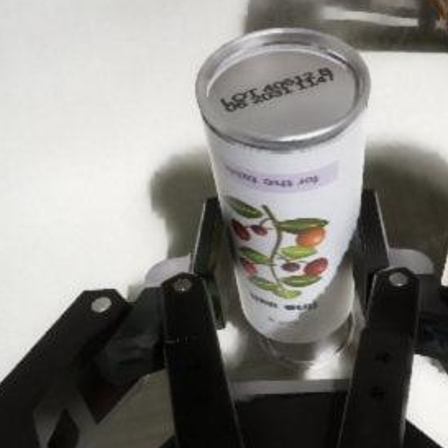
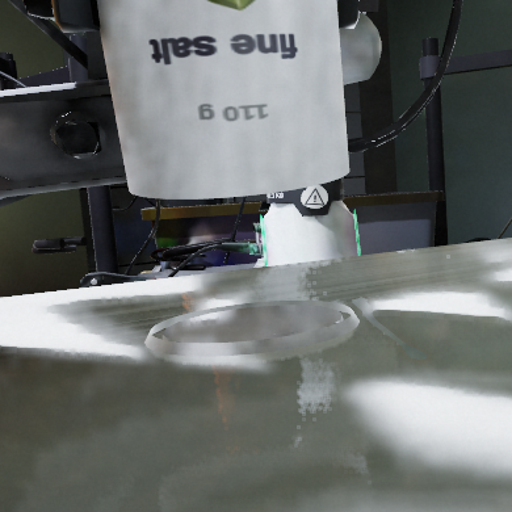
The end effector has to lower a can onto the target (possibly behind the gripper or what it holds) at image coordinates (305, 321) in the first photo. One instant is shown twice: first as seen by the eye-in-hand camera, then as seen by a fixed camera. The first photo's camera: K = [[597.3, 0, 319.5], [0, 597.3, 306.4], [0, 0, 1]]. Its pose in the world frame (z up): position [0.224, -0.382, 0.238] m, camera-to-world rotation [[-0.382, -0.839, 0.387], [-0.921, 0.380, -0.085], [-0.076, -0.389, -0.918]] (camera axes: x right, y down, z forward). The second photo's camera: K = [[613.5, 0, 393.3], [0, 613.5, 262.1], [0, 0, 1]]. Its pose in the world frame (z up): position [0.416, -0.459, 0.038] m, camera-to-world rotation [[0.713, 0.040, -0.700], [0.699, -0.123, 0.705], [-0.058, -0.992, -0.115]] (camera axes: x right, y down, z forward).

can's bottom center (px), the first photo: [297, 294]
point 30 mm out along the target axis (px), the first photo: [297, 290]
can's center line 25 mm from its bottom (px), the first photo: [294, 251]
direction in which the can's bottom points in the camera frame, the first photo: [0.01, 0.54, 0.84]
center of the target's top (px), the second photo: [255, 320]
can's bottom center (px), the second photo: [243, 177]
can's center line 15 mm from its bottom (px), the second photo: [232, 96]
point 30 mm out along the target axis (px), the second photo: [241, 164]
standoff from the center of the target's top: 27.5 mm
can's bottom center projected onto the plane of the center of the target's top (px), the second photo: [255, 319]
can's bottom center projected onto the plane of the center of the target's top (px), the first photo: [304, 322]
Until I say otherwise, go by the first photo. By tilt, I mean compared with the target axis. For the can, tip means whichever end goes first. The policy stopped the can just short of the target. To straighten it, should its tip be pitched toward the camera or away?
Its tip should be pitched away from the camera.
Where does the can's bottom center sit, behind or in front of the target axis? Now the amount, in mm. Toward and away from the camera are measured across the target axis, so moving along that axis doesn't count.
in front, 0.4 mm
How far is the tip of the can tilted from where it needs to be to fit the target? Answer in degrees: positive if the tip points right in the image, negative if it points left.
-6°
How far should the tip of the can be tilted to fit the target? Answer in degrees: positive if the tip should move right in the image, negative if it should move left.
+6°
